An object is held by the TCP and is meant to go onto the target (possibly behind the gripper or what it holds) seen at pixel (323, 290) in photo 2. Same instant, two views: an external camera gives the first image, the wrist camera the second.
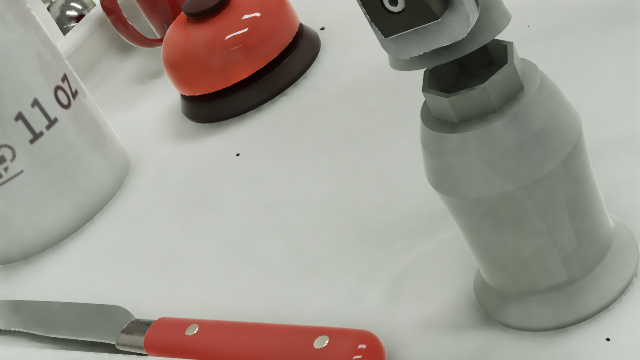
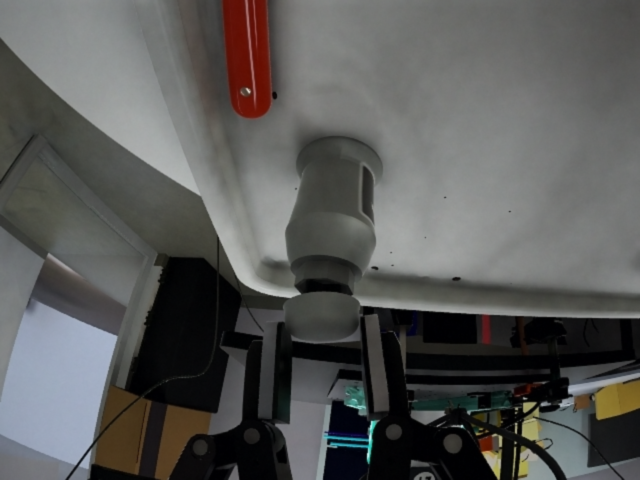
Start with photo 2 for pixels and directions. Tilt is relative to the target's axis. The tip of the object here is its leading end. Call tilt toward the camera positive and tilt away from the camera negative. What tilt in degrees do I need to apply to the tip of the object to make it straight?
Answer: +3°

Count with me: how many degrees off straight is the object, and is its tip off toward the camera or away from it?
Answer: 3 degrees, away from the camera.

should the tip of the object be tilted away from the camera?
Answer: no

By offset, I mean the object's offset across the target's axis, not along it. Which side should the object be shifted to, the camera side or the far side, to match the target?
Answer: The far side, 2 mm.

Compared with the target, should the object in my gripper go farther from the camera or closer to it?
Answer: It should go farther from the camera.

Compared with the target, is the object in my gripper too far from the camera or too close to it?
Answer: It's too close to the camera.

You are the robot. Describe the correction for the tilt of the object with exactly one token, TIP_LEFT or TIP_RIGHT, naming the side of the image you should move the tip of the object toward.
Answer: TIP_RIGHT
